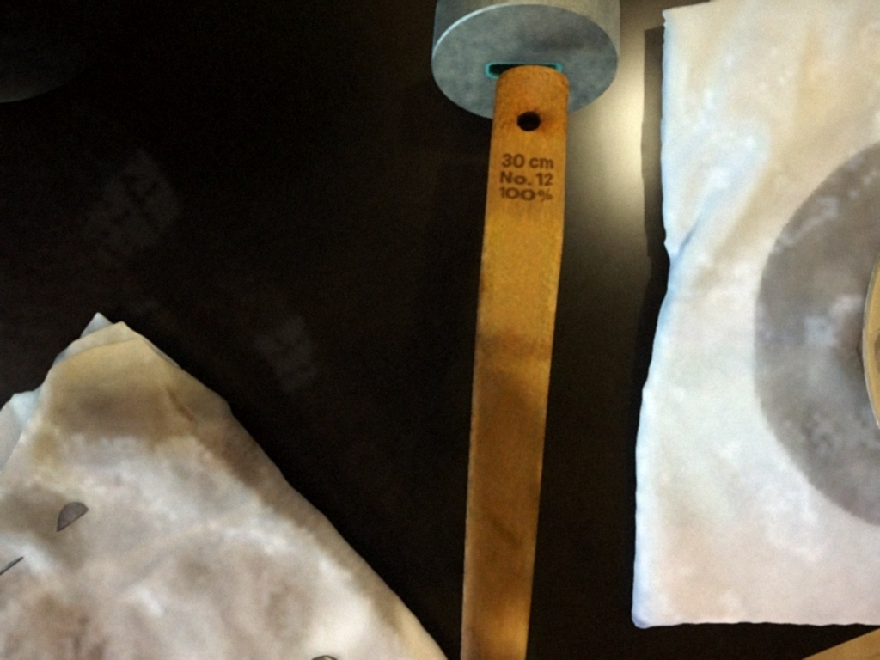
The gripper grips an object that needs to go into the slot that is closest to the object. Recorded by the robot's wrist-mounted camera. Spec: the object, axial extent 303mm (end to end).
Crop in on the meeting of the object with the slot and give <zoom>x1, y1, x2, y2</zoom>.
<zoom>360, 0, 810, 450</zoom>
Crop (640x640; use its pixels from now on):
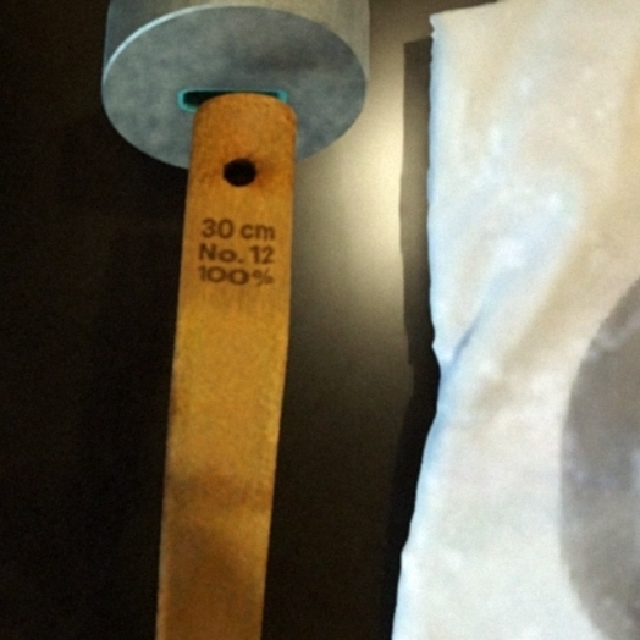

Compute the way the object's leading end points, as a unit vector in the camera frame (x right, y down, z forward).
[0.10, -0.95, 0.30]

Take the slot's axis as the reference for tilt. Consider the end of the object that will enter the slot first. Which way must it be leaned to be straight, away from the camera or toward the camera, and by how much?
Toward the camera, 5°

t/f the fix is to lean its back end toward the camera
false

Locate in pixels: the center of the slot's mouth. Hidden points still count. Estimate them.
(231, 101)

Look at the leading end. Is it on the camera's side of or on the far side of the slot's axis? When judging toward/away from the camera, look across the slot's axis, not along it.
Camera's side

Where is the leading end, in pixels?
(245, 103)

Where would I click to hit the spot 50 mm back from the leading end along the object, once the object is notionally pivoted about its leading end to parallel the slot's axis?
(235, 317)

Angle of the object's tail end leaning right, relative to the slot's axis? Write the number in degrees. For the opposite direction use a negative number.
-1

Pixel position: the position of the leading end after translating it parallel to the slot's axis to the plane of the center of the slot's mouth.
(246, 68)

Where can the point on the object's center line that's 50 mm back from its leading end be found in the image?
(232, 307)
